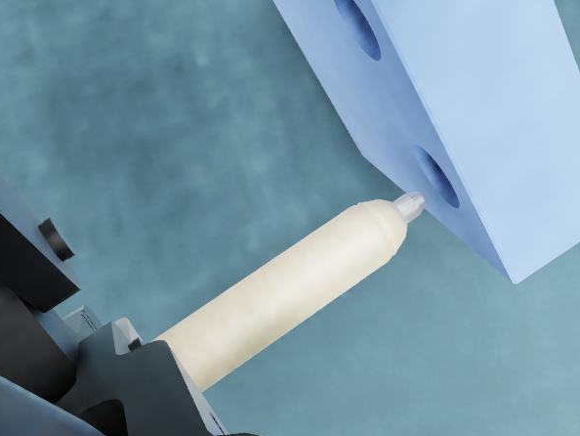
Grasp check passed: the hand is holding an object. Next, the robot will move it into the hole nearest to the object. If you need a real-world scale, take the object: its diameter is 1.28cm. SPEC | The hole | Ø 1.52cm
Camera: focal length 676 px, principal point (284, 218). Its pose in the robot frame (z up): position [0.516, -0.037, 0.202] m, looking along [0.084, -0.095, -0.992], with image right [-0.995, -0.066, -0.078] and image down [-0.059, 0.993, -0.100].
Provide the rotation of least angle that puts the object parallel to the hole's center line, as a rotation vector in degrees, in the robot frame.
[-7, 9, -1]
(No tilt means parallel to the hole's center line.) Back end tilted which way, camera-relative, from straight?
Toward the camera.
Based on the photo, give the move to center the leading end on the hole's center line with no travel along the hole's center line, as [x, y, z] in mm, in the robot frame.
[1.2, -1.5, -0.1]
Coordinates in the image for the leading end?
(421, 197)
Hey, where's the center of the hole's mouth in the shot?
(435, 176)
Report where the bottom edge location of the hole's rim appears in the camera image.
(458, 208)
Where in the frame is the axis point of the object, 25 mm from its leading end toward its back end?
(319, 268)
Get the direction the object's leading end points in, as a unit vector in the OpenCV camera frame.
[0.82, -0.54, 0.19]
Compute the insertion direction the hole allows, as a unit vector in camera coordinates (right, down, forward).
[0.83, -0.56, -0.01]
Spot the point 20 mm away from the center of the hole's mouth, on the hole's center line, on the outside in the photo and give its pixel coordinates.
(351, 233)
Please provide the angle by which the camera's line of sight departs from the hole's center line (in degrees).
78°
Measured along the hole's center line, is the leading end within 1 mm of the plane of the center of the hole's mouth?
No
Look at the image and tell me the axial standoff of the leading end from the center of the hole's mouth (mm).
4.7 mm
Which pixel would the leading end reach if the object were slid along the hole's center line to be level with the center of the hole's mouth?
(441, 184)
